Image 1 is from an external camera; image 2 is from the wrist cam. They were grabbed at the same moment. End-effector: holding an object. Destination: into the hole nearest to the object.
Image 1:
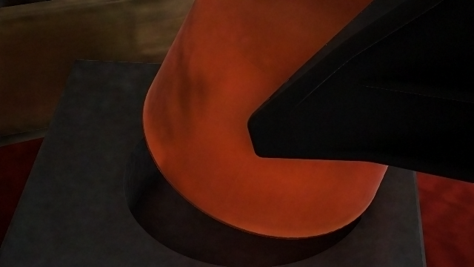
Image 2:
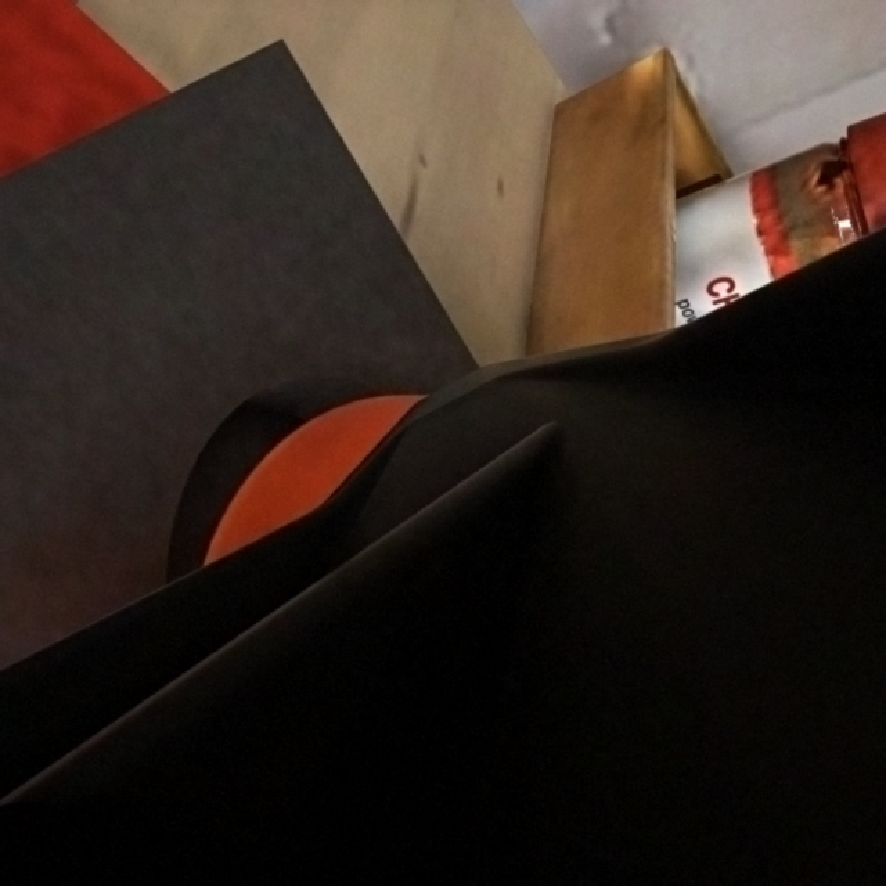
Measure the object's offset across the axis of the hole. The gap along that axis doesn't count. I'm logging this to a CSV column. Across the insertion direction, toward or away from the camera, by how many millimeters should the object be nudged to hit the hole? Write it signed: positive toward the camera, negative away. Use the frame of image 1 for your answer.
4.6

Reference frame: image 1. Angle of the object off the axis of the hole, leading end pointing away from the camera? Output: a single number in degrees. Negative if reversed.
+9

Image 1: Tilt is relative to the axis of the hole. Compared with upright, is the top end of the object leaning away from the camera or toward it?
toward
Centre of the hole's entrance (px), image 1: (246, 175)
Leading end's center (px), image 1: (264, 136)
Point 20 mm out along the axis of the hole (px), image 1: (247, 123)
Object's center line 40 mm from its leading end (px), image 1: (307, 38)
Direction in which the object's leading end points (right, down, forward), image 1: [-0.27, 0.64, 0.72]
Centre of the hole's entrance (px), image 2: (362, 590)
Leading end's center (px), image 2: (421, 625)
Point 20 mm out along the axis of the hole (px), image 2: (458, 576)
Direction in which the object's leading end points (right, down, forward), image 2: [-0.59, 0.13, 0.80]
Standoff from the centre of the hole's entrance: 11.8 mm
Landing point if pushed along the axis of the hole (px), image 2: (366, 631)
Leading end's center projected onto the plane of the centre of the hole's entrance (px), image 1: (263, 166)

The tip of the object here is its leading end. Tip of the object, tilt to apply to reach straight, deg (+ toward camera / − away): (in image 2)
17°

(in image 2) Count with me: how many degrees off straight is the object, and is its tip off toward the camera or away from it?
17 degrees, away from the camera.
